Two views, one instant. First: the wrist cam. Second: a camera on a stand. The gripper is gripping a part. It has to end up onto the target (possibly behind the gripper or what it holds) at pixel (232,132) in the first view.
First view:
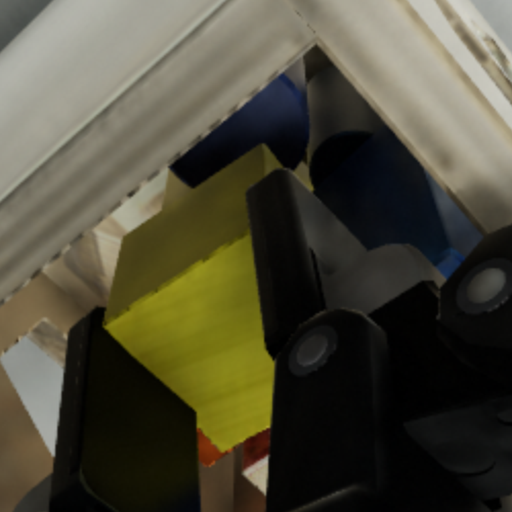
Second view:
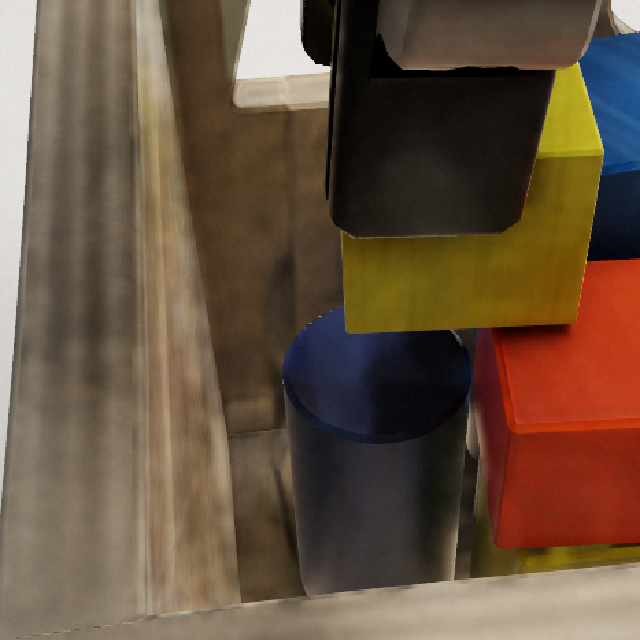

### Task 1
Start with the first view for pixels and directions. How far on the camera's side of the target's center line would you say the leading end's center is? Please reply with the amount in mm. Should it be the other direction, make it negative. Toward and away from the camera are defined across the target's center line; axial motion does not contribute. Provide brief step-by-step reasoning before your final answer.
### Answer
The first view: leading end at x=242, y=253, target at x=232, y=132
The second view: leading end at x=451, y=253, target at x=377, y=364
Let g be the gap along the axis, d the offset away from the first view's camera, and s the offset to the right in the first view
s ≈ 2.8 mm
In the first view it looks 20.0 mm out along the axis: 0.4 g + 0.92 d - 0.02 s = 20.0
In the second view it looks 14.9 mm out along the axis: 0.66 g - 0.44 d + 0.61 s = 14.9
Solving: g = 26.8 mm, d = 10.2 mm
=> -10.2
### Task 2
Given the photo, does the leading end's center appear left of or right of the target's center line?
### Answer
right
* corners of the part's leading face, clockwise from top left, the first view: x=120, y=236, x=263, y=140, x=363, y=269, x=224, y=352
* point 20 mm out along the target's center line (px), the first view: x=228, y=180
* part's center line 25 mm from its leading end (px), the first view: x=242, y=335
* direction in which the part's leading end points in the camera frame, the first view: [0.06, -0.49, 0.87]
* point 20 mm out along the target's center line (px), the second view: x=377, y=271
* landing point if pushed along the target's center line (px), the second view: x=442, y=382
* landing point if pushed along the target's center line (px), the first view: x=244, y=181
